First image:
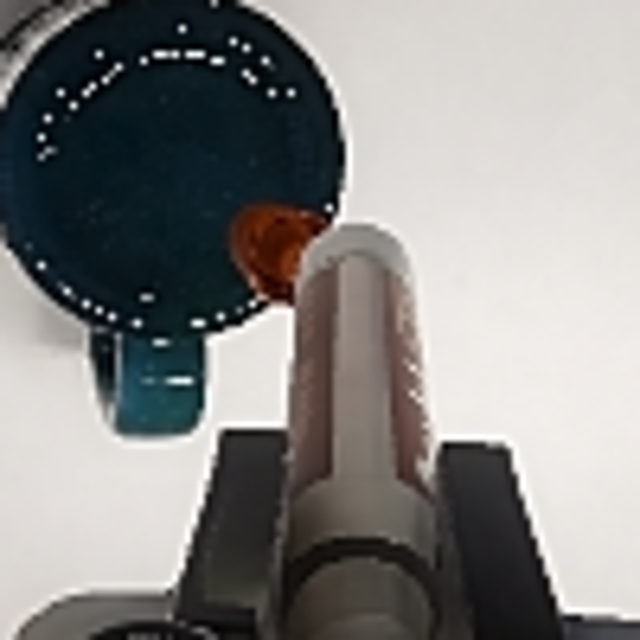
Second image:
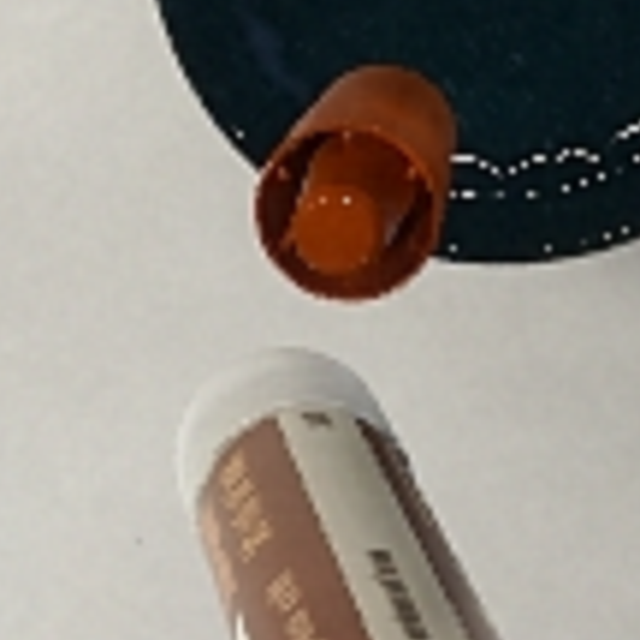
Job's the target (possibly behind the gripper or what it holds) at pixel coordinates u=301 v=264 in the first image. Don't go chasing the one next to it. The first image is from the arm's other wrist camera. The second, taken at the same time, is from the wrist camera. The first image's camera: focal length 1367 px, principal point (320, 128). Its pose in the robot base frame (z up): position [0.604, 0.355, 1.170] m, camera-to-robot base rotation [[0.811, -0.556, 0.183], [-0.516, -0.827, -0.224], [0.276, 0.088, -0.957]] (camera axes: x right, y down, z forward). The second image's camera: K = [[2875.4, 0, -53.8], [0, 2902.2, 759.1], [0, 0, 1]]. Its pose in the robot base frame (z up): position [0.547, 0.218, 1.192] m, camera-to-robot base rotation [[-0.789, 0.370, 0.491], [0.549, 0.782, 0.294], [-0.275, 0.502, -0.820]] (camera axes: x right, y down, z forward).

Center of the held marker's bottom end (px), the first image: (356, 276)
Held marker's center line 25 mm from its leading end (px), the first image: (356, 337)
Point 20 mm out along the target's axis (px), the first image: (333, 286)
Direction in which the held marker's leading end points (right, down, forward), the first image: [0.02, -0.22, 0.97]
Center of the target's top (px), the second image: (336, 234)
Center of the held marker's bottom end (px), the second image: (280, 450)
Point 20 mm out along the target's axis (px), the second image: (300, 315)
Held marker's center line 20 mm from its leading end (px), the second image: (312, 525)
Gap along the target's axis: 37 mm
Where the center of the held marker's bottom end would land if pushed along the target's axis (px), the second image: (351, 286)
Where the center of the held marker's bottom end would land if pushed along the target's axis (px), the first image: (293, 237)
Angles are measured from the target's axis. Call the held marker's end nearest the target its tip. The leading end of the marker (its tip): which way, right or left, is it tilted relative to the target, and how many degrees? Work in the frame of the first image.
Right, 17°
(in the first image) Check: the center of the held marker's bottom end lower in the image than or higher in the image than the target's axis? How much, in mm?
5 mm higher
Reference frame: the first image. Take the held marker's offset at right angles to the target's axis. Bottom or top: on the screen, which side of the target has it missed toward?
top
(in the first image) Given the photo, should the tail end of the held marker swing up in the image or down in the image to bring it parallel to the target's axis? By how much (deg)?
8 degrees up
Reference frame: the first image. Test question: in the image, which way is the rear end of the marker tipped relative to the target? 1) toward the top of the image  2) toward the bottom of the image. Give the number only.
2
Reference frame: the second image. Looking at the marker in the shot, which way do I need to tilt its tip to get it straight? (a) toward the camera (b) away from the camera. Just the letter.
a
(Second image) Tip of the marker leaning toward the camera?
No
